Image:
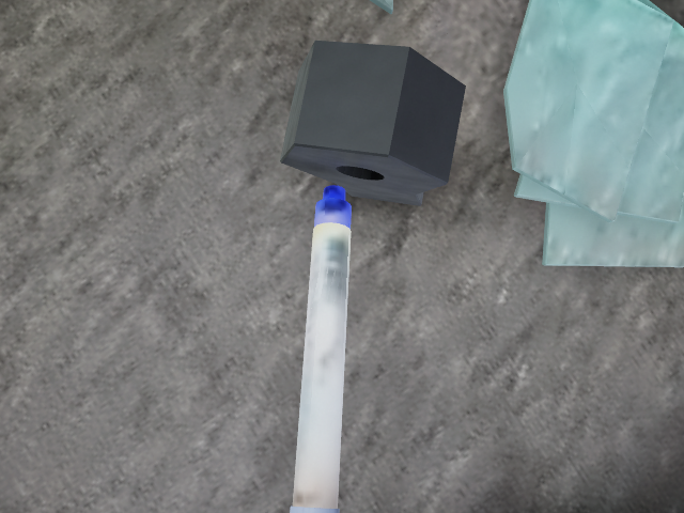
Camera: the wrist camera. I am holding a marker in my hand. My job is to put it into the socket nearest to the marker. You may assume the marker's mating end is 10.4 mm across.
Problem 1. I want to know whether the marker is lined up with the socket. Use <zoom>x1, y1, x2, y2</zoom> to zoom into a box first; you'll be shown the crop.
<zoom>240, 120, 420, 300</zoom>
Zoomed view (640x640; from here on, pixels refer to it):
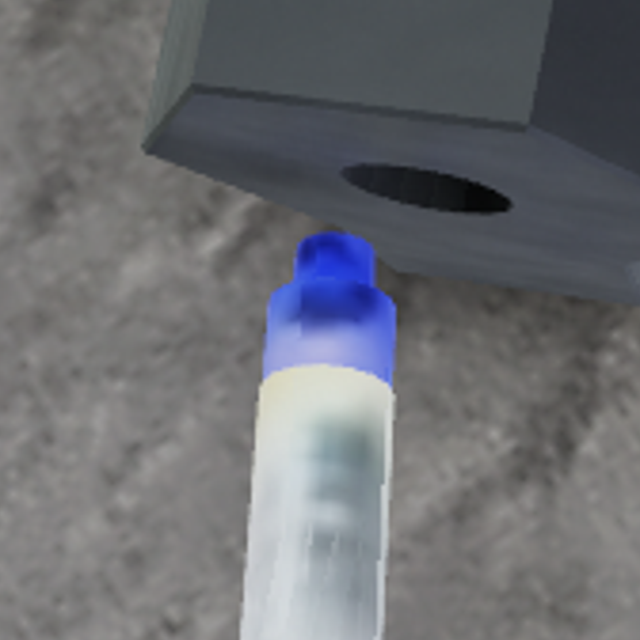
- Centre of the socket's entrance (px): (426,189)
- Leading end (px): (335,251)
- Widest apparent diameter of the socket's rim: 174 px
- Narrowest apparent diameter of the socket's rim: 37 px
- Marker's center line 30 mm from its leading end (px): (314,587)
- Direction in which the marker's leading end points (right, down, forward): [0.05, -0.92, 0.38]
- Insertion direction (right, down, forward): [0.19, -0.98, 0.07]
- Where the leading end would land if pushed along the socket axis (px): (351,172)

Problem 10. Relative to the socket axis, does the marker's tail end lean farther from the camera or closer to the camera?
Closer

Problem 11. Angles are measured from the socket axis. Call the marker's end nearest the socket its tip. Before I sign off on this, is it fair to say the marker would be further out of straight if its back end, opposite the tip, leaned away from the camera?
No

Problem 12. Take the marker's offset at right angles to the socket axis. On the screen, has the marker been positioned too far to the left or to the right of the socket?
It has been positioned too far to the left.

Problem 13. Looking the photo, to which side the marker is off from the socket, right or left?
Left

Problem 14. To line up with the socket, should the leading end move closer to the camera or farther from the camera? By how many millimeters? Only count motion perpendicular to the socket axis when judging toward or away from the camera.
Farther, 1 mm

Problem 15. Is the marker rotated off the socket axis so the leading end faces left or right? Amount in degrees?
Left, 7 degrees
